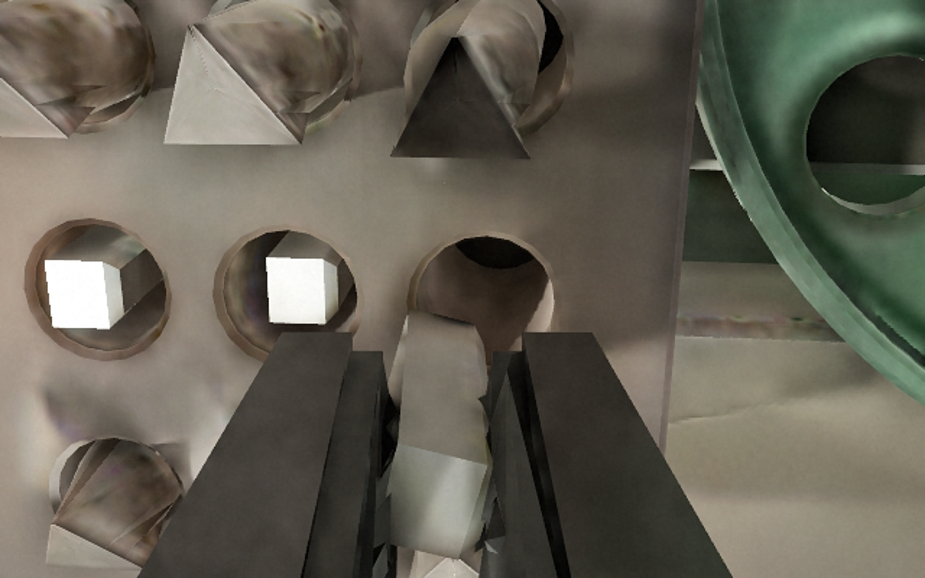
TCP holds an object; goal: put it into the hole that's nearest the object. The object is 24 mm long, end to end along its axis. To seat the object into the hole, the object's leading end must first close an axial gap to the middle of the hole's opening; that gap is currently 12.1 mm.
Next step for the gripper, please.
Swing the object's rear end 5 degrees left and 3 degrees away from the camera, pivoting on its leading end. Move the object 2.8 mm right. Then guide it straight in.

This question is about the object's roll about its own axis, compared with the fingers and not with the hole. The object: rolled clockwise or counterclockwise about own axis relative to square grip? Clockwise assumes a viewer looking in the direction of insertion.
clockwise
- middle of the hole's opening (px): (484, 304)
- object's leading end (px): (437, 353)
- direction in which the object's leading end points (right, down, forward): [-0.02, -0.29, 0.96]
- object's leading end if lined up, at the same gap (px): (474, 358)
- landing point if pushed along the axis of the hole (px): (451, 300)
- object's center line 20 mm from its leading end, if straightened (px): (402, 483)
